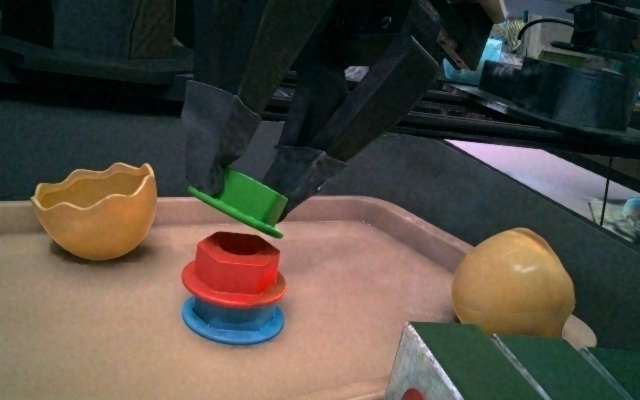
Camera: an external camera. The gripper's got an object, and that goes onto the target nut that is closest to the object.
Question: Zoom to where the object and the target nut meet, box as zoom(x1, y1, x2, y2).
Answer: zoom(110, 150, 290, 330)
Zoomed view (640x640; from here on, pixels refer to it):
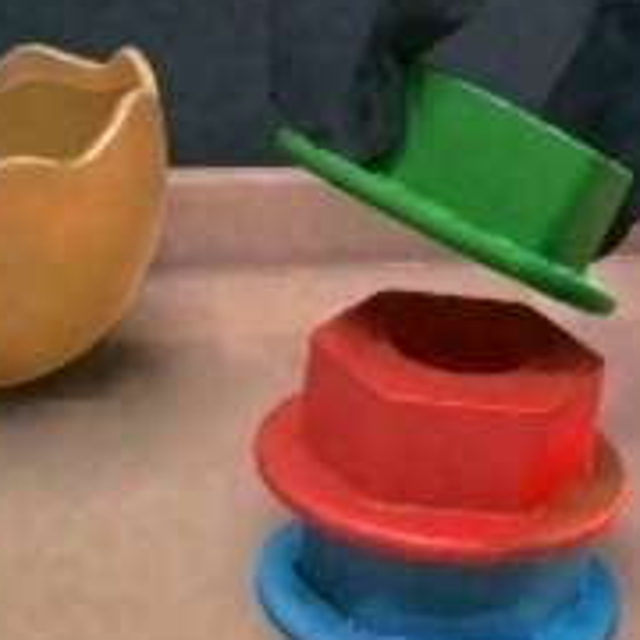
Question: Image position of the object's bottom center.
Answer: [441, 234]
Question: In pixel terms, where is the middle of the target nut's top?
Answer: [461, 342]
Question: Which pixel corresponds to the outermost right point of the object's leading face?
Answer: [608, 320]
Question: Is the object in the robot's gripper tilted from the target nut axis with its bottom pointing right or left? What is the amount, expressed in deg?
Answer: 19° left
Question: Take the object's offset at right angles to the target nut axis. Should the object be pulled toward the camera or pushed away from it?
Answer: pulled
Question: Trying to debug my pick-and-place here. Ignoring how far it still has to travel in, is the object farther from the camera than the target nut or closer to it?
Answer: Farther
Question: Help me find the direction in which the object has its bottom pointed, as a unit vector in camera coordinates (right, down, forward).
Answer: [-0.46, 0.88, -0.04]
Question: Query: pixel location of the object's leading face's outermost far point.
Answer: [427, 217]
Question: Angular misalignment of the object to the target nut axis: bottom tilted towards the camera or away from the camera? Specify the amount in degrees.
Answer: 18° towards
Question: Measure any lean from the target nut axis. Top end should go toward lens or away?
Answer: toward
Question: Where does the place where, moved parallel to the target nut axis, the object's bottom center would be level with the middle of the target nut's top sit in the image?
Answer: [429, 318]
